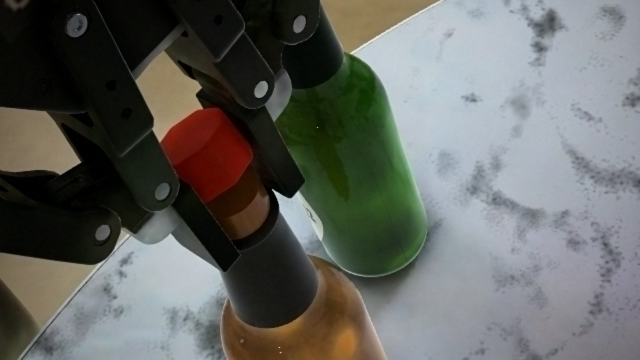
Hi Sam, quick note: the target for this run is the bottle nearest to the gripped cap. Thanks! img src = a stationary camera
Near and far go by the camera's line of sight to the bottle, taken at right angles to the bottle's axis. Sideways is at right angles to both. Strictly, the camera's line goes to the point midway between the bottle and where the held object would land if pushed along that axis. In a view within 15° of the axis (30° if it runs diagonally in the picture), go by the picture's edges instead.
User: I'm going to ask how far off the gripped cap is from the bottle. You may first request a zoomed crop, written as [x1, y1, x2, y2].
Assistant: [140, 100, 300, 260]
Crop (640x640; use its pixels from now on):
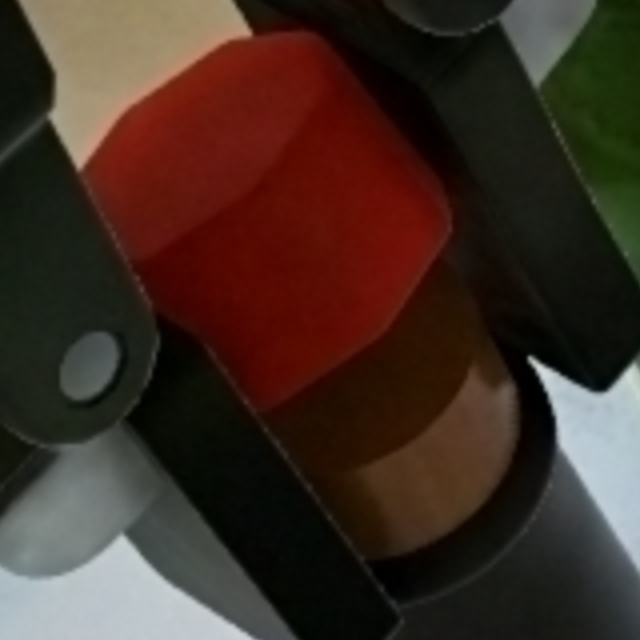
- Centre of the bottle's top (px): (339, 354)
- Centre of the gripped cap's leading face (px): (306, 289)
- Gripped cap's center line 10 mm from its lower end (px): (220, 188)
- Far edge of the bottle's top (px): (285, 257)
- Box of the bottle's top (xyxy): [201, 236, 477, 476]
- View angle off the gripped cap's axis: 62.7°
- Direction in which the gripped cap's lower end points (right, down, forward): [0.53, 0.67, 0.52]
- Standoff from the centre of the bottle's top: 8 mm
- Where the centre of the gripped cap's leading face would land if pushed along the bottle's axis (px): (343, 356)
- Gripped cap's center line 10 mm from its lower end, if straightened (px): (258, 204)
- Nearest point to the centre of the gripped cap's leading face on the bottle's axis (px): (301, 287)
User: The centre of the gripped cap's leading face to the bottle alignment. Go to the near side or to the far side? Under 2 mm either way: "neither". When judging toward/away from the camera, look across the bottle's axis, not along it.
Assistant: neither
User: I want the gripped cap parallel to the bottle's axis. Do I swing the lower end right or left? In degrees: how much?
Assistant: 10.0° left
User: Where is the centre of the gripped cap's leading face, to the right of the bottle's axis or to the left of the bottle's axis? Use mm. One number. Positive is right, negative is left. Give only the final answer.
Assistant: 0
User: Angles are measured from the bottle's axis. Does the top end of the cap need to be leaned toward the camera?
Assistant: Yes
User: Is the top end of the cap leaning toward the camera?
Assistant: No
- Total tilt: 23.8°
